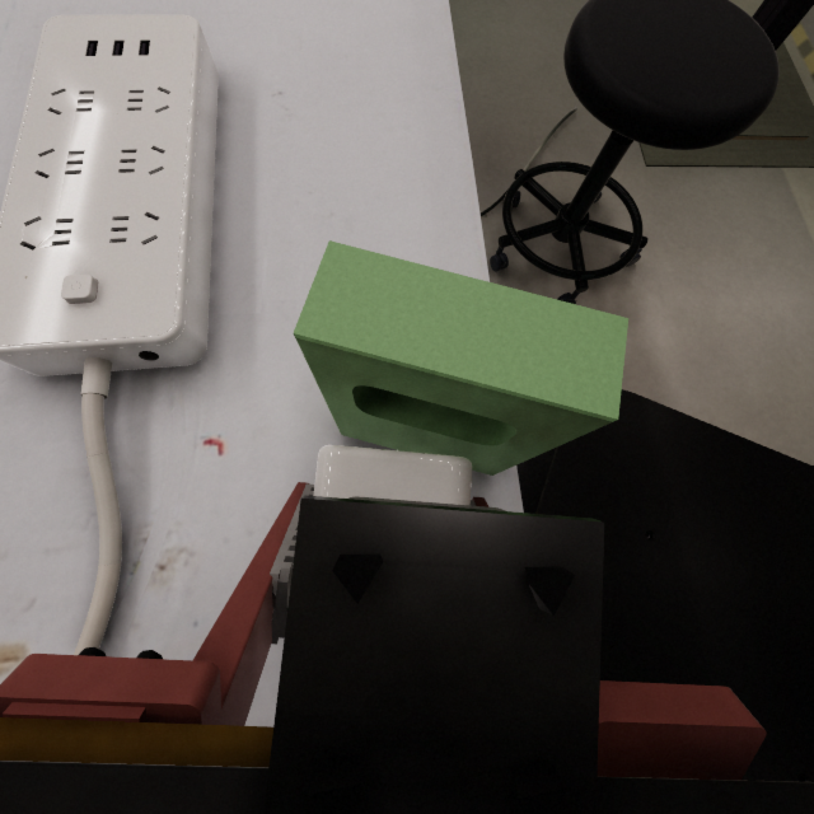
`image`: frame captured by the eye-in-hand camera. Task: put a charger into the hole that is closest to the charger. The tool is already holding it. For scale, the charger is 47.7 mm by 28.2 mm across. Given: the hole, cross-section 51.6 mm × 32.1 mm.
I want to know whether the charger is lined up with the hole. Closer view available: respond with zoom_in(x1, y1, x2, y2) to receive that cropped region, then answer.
zoom_in(230, 180, 630, 580)
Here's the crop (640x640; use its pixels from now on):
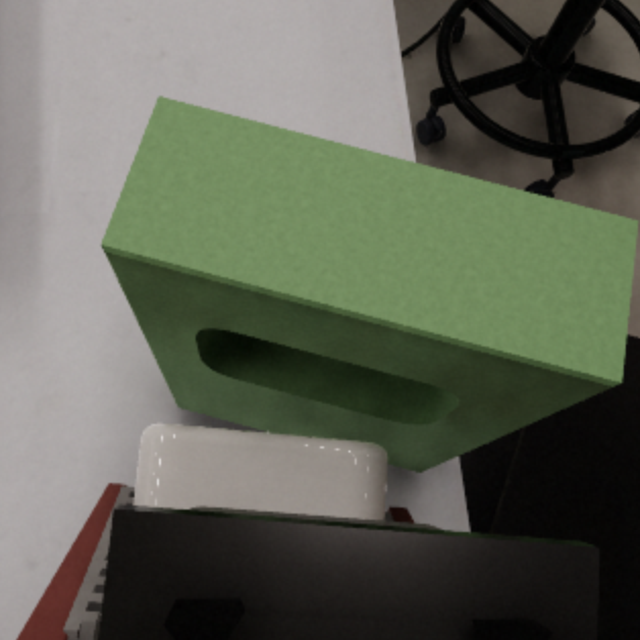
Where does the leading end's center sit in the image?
(267, 433)
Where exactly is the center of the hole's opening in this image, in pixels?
(321, 381)
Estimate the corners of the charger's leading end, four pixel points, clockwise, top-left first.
(136, 421), (165, 423), (373, 442), (393, 445)
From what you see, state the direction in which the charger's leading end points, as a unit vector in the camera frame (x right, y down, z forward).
[0.09, -0.99, 0.11]
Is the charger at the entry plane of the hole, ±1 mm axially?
No
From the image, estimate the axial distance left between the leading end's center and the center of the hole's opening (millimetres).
12 mm
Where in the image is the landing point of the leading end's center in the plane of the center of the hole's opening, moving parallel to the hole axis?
(282, 377)
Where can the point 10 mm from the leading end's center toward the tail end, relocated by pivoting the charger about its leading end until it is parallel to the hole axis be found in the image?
(253, 481)
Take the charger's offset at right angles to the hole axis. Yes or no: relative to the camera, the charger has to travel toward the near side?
Yes
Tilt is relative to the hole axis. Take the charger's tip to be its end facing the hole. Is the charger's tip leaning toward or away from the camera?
It's leaning toward the camera.
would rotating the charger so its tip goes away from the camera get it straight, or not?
yes
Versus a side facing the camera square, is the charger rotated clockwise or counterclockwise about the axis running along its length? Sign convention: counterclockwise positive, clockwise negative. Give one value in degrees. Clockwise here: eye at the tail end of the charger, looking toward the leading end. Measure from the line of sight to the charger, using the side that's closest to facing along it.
2
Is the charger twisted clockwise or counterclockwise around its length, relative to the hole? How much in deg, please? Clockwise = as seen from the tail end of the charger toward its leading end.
Counterclockwise, 2°
